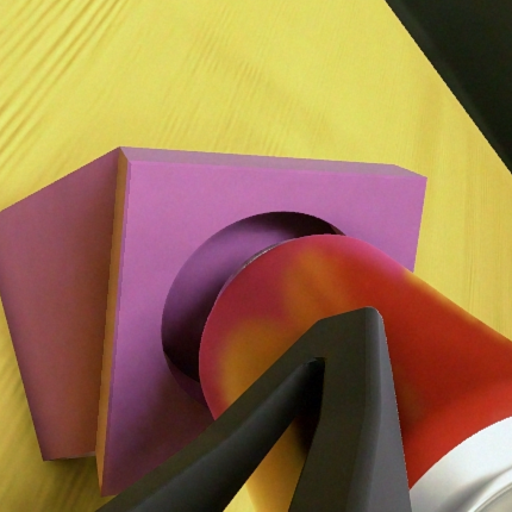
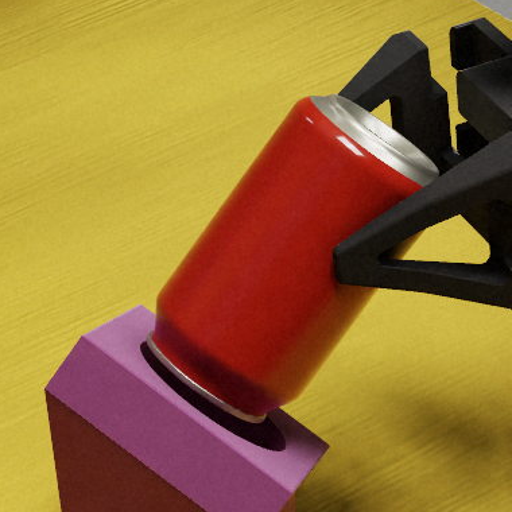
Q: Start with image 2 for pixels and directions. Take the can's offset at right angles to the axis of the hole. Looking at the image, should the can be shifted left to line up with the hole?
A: No
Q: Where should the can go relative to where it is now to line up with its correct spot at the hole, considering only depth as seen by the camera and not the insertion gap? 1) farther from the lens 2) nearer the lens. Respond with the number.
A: 2
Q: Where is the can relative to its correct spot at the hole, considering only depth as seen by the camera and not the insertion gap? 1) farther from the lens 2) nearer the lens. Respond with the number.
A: 1
